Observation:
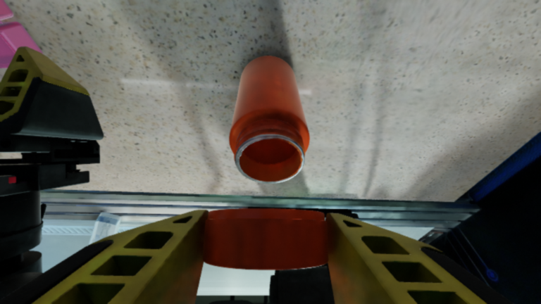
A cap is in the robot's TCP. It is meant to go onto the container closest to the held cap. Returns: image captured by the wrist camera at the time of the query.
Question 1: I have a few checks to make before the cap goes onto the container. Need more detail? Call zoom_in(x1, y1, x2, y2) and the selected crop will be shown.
zoom_in(160, 60, 380, 280)
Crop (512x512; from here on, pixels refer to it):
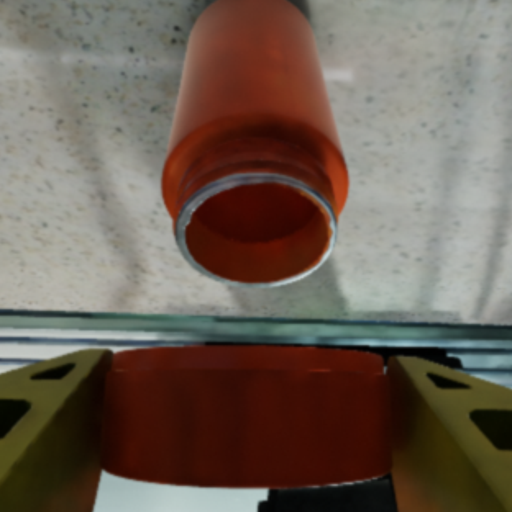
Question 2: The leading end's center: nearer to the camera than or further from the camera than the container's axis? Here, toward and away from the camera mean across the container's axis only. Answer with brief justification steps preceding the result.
Leading end at (248, 357), container at (256, 239)
Gap along the axis ≈ 36.4 mm
Pushed straight on, it lands at (247, 223)
Its miss has a component of 15.7 px nearer to the camera
Scale that way ≈ 2.8 px/mm
Offset = 15.7 / 2.8 = 5.6 mm
So: Nearer
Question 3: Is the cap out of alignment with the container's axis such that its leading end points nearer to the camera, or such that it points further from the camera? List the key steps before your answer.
If it were straight, the cap would be seen about 60° from end-on
It's seen about 86° from end-on
Its back end leans 86 - 60 = 26° further from the camera, so its leading end points nearer to the camera
So: Nearer
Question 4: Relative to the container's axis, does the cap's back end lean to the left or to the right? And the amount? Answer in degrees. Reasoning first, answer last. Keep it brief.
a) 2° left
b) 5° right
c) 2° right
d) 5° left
Leading end at (248, 357)
10 mm back along its center line: (247, 414)
If it were straight, that would be at (248, 408)
The difference has a component of 1.6 px to the left
At about 5.57 px/mm, that's 1.6 / 5.57 = 0.3 mm
Its back end leans asin(0.3 / 10) = 2° that way, so its leading end points to the right
So: a
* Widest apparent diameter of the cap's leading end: 269 px
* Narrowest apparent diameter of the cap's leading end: 20 px
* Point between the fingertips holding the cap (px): (248, 375)
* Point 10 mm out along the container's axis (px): (257, 269)
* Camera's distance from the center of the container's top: 12.3 cm
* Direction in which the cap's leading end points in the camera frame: [0.01, -0.94, 0.35]
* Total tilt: 26°
